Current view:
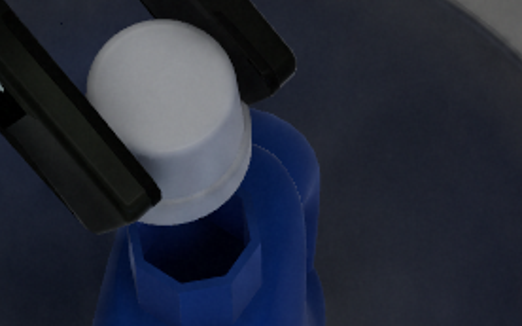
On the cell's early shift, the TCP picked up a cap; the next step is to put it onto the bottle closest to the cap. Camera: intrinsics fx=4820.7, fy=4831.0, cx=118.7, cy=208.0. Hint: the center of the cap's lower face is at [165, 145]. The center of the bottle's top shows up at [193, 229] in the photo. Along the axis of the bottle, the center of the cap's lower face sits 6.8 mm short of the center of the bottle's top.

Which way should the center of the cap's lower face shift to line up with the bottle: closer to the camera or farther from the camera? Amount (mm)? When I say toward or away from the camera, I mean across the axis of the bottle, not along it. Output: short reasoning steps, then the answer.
Bottom at [165, 145], bottle at [193, 229]
Gap along the axis ≈ 6.8 mm
Pushed straight on, it lands at [166, 162]
Its miss has a component of 67.7 px farther from the camera
Scale that way ≈ 6.3 px/mm
Offset = 67.7 / 6.3 = 10.7 mm
Answer: 10.7 mm closer
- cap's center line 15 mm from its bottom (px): [162, 106]
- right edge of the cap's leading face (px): [251, 139]
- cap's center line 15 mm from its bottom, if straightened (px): [162, 105]
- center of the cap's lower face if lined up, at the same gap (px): [192, 212]
